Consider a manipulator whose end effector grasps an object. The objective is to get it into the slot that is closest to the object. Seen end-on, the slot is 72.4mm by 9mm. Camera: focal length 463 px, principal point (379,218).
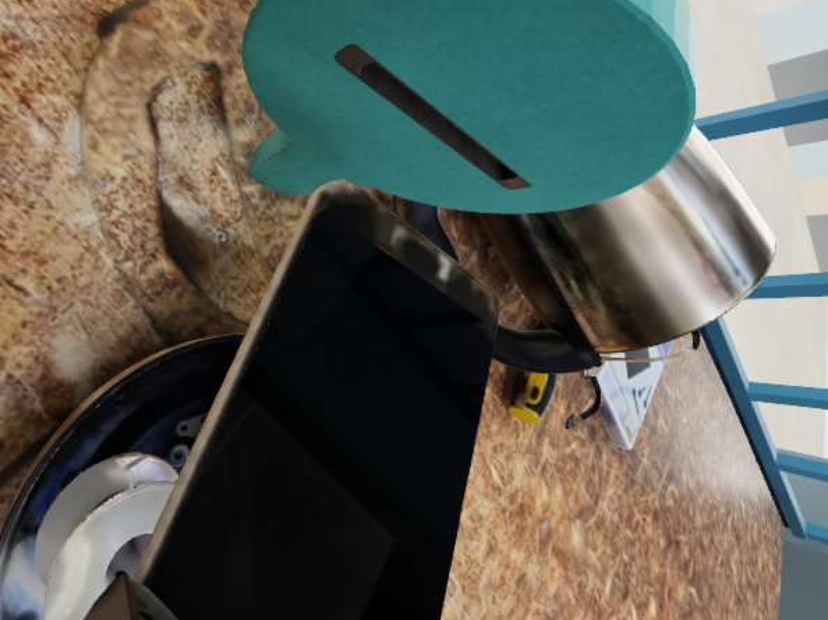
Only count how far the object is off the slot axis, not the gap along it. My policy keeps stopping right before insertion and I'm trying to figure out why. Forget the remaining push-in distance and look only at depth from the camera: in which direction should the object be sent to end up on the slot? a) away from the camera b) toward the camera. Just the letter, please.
a

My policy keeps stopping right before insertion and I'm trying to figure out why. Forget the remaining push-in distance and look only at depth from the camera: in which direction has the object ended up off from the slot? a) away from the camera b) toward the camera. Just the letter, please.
b

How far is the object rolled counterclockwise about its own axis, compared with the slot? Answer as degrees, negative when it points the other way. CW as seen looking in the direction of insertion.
3

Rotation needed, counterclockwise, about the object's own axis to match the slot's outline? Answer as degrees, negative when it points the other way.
-3

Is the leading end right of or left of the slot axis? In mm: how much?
0.3 mm right

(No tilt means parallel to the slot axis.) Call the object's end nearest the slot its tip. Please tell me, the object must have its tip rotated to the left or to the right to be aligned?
To the left.

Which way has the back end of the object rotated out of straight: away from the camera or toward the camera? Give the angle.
Toward the camera, 10°

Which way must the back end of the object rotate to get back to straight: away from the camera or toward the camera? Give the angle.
Away from the camera, 10°
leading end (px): (421,241)
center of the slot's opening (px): (445,130)
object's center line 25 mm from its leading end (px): (396,322)
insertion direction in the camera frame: [0.24, -0.92, 0.32]
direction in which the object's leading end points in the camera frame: [0.31, -0.82, 0.48]
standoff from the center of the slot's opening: 40.5 mm
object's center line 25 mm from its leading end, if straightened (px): (402,327)
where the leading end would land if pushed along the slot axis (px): (448,122)
